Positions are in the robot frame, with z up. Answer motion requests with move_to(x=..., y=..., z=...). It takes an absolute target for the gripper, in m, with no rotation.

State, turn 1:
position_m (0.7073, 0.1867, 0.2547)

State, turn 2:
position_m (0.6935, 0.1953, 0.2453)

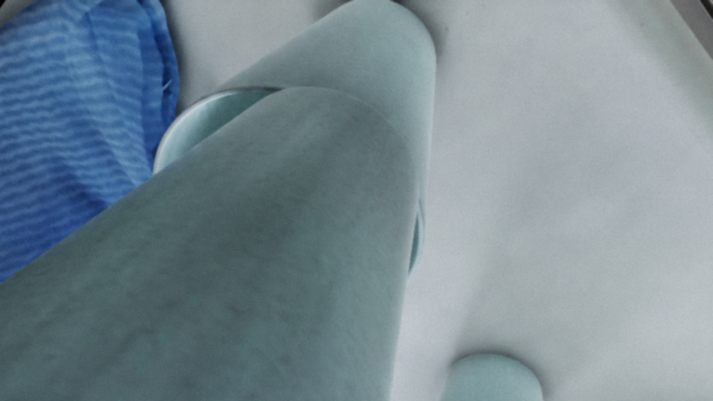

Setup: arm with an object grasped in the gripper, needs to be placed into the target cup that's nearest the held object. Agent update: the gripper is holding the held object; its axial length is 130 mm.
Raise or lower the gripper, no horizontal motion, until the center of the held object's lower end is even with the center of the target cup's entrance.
move_to(x=0.6935, y=0.1953, z=0.2407)
